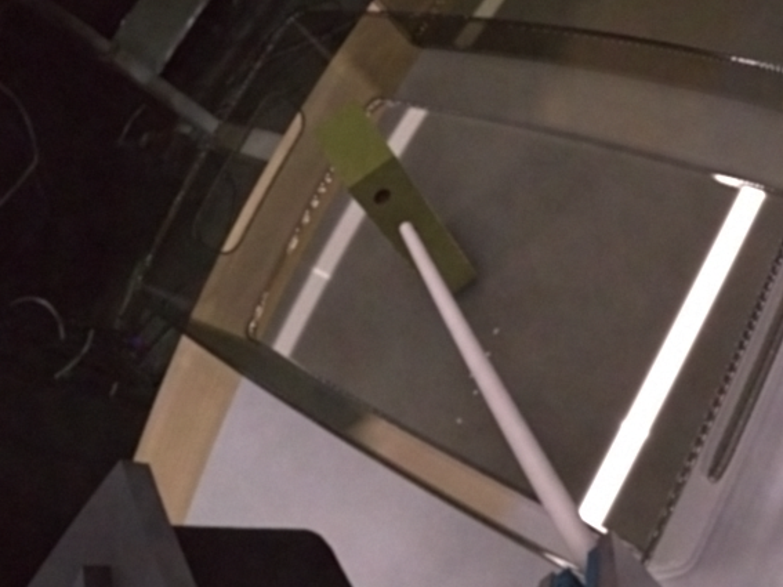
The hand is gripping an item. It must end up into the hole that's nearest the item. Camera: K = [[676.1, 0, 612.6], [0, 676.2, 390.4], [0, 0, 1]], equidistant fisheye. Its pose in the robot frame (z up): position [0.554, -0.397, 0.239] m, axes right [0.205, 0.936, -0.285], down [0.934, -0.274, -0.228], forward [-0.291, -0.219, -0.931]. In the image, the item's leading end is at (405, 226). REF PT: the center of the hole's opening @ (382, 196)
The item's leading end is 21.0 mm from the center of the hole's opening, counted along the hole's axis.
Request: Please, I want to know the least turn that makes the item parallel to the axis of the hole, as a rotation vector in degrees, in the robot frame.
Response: [-4, 9, 1]
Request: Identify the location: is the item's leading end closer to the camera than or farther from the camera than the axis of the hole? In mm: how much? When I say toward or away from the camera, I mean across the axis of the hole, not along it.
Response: 3.4 mm closer
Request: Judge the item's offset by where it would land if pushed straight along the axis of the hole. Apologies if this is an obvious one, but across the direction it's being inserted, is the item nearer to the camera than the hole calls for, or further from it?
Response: nearer
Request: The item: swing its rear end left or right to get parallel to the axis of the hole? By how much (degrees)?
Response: 3° right
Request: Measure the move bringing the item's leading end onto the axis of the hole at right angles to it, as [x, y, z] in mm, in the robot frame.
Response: [0.7, -1.6, -3.1]
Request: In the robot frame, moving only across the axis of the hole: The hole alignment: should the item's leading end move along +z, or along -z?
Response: -z
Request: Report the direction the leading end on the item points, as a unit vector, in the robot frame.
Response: [-0.91, -0.38, -0.17]
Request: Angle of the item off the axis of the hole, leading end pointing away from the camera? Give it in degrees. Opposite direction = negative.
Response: 9
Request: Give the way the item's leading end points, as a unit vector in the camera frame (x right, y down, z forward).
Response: [-0.49, -0.71, 0.51]
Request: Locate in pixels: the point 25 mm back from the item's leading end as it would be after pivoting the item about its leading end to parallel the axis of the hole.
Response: (439, 278)
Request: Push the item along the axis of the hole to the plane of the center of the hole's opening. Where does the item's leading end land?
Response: (380, 188)
